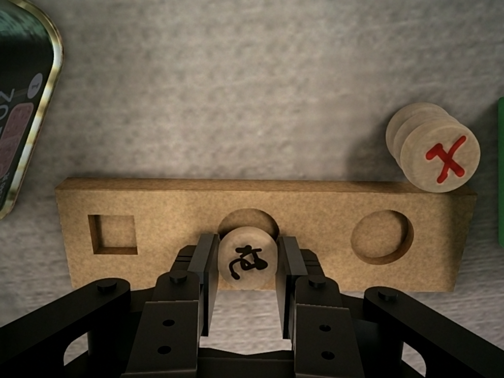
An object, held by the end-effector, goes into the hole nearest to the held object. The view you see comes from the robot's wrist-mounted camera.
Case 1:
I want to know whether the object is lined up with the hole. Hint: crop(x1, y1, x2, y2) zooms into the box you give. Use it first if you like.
crop(160, 190, 320, 350)
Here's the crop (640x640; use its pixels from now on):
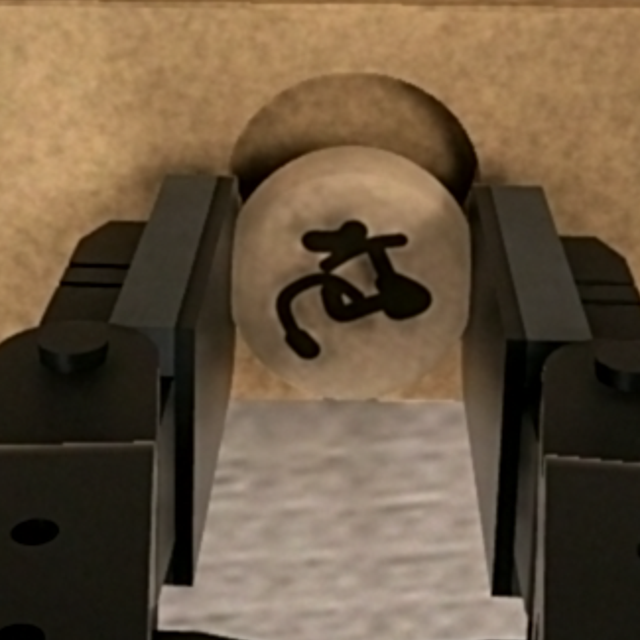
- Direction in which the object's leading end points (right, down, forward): [0.00, -0.24, 0.97]
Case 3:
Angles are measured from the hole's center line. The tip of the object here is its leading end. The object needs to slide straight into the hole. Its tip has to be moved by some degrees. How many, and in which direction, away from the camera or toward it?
9 degrees, toward the camera.
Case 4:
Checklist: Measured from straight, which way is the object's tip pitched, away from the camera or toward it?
The tip is pitched 9° away from the camera.
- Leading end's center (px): [351, 251]
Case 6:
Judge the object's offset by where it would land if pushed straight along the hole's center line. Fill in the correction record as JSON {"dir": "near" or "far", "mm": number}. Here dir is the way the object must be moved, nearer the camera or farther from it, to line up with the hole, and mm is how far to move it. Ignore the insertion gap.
{"dir": "near", "mm": 6.6}
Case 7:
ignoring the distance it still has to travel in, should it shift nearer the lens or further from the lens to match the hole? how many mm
nearer the lens, 6.6 mm
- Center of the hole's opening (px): [354, 187]
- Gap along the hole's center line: 1.7 mm
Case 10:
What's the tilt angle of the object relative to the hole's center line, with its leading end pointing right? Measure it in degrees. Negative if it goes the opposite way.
0
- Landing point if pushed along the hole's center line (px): [351, 243]
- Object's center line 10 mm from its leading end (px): [350, 292]
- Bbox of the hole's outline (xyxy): [227, 71, 481, 295]
